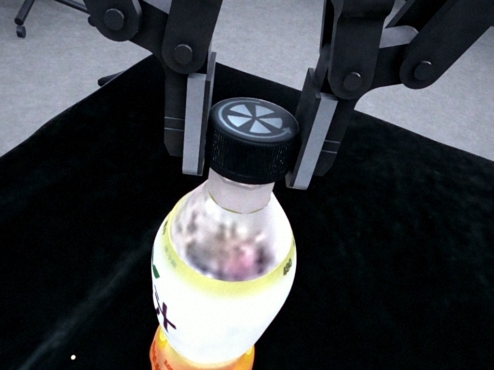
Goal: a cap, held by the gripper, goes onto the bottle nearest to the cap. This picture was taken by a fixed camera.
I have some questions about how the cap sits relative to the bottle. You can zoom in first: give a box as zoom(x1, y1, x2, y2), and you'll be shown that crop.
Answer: zoom(190, 80, 320, 210)
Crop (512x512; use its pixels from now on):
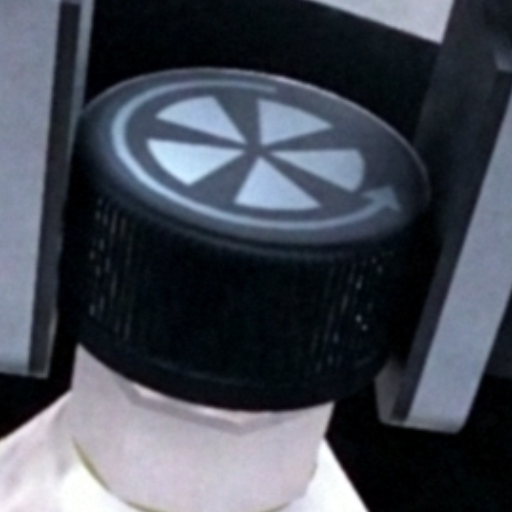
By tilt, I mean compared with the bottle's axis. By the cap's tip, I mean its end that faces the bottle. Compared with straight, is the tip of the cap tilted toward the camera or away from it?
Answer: The tip is tilted 6° toward the camera.
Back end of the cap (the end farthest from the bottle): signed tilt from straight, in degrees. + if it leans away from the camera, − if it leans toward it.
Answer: 6°
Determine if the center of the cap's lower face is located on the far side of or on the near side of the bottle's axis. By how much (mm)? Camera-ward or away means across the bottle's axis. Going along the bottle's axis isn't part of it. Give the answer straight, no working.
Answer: Near side, 0.2 mm
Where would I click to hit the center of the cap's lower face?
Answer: (225, 304)
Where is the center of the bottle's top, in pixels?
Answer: (218, 335)
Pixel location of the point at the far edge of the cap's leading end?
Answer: (245, 216)
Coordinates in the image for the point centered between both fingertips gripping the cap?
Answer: (228, 288)
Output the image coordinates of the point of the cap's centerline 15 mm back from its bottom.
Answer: (254, 161)
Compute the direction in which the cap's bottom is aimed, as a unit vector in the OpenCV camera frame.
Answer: [-0.17, 0.77, 0.62]
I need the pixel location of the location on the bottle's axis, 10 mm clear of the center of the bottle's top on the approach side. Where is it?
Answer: (236, 253)
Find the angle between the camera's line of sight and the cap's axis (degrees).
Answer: 56°
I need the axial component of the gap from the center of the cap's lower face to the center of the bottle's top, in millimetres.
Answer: 4.2 mm
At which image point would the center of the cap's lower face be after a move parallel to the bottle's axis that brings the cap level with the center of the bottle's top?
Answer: (217, 337)
